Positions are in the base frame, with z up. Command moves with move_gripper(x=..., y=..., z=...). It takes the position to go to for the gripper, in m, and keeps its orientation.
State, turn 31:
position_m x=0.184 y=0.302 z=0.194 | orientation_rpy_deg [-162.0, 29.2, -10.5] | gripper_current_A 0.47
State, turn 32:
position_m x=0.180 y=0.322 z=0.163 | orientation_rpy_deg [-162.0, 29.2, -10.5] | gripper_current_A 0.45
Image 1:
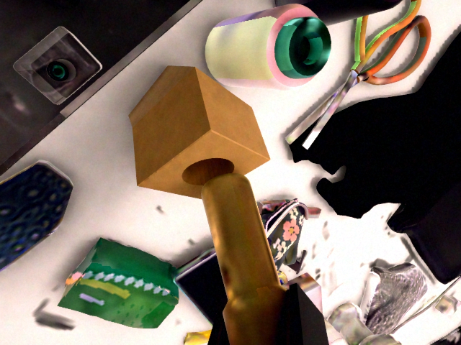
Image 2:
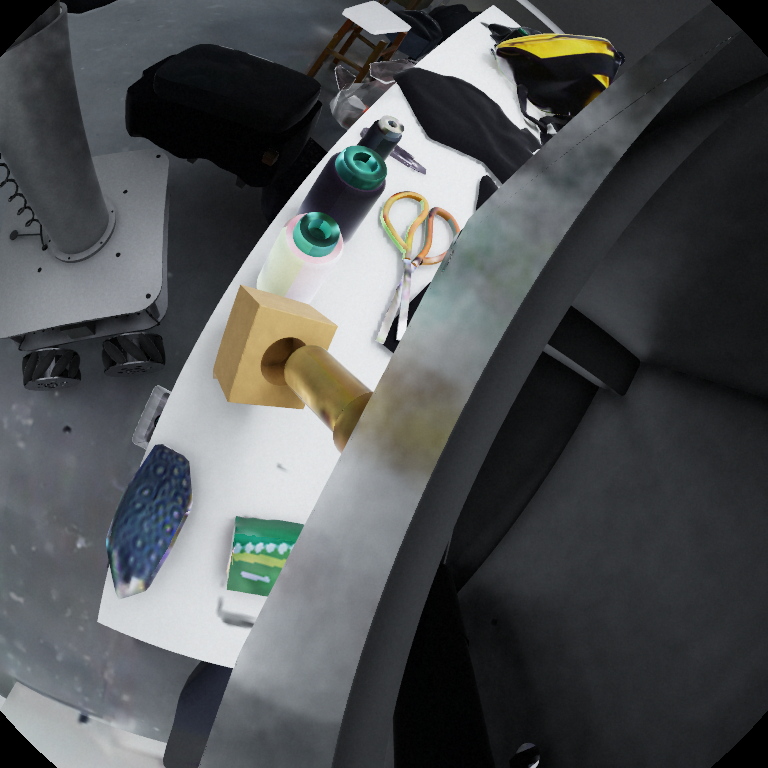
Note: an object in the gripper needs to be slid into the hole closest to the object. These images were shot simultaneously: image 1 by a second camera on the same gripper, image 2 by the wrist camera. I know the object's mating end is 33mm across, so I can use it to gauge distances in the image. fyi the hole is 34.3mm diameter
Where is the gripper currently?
x=0.180 y=0.322 z=0.163
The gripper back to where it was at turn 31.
move_gripper(x=0.184, y=0.302, z=0.194)
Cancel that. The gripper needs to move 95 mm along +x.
move_gripper(x=0.275, y=0.322, z=0.163)
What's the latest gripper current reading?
0.45 A
